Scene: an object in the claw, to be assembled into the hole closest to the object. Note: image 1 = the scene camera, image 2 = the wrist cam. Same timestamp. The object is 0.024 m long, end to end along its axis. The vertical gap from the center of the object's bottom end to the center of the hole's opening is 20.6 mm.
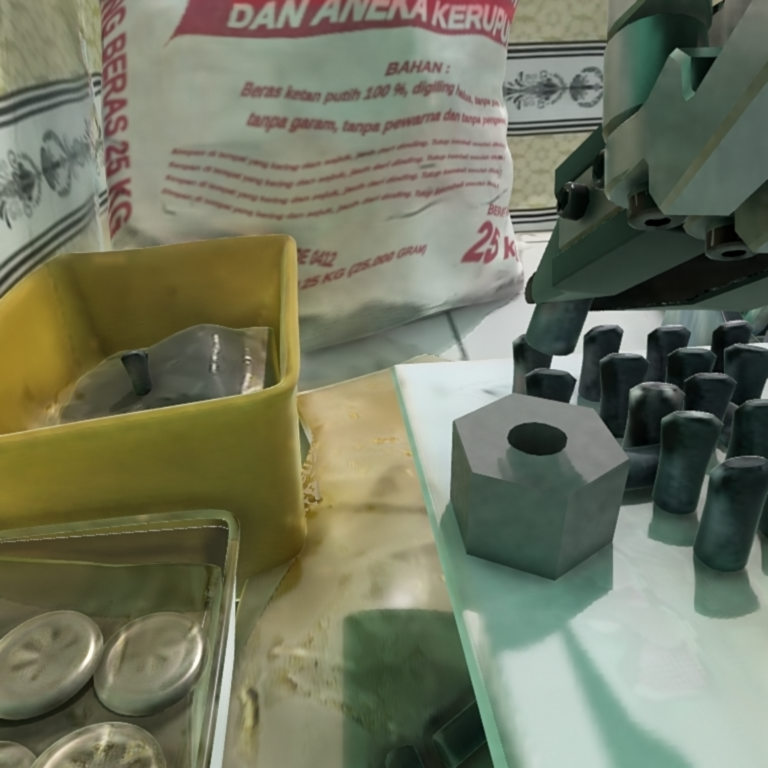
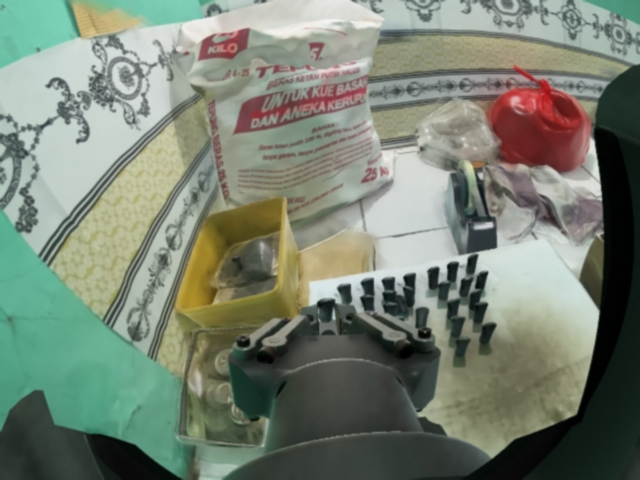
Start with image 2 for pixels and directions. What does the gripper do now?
Swing the object's back end 11.8° left and 3.9° away from the camera, pivoting on its bottom. Move the object 4.3 mm left and 5.4 mm towards the camera. Then guide it straight in.
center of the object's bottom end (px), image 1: x=548, y=345
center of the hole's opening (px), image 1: x=537, y=438
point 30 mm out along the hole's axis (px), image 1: x=551, y=319
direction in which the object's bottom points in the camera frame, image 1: [-0.19, 0.85, 0.49]
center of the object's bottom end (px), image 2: x=325, y=317
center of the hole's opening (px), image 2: x=327, y=336
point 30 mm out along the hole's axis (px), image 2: x=320, y=318
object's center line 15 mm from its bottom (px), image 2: x=325, y=307
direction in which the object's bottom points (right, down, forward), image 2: [0.00, 0.74, 0.68]
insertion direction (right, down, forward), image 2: [0.21, 0.72, 0.66]
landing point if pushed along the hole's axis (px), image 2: x=330, y=329
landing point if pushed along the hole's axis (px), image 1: x=539, y=421

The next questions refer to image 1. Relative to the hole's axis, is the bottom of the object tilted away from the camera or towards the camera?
towards
